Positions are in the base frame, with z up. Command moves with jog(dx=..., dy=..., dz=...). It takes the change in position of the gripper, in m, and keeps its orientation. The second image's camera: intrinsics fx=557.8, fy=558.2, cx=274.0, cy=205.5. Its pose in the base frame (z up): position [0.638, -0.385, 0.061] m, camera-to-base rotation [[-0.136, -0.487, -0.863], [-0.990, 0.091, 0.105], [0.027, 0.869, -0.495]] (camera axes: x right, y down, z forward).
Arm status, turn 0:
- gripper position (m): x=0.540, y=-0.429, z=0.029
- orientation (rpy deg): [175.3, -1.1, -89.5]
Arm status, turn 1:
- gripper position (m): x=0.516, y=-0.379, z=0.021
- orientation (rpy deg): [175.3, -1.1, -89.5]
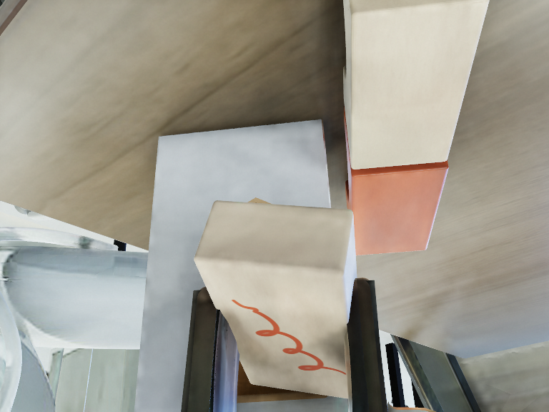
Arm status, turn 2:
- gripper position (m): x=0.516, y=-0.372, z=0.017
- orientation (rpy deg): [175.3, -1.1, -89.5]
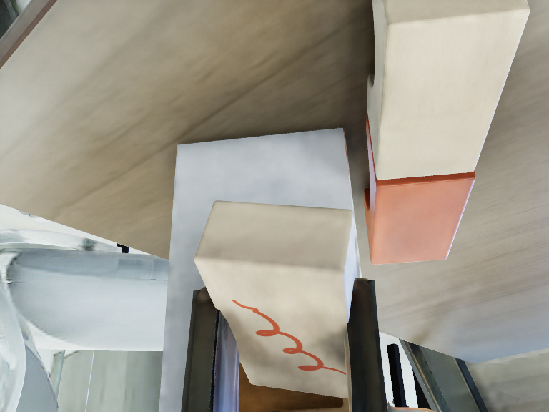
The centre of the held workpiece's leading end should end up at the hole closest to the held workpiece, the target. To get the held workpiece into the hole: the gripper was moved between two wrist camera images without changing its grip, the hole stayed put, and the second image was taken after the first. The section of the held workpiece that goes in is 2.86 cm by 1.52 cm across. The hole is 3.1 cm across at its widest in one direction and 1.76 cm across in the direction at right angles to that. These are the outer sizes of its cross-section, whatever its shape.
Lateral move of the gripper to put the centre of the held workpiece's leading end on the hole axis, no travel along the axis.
jog(dx=0.000, dy=0.006, dz=0.002)
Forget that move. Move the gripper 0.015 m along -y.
jog(dx=0.000, dy=-0.015, dz=0.000)
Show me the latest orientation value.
[175.3, -1.1, -89.5]
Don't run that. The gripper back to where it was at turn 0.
jog(dx=0.024, dy=-0.057, dz=0.012)
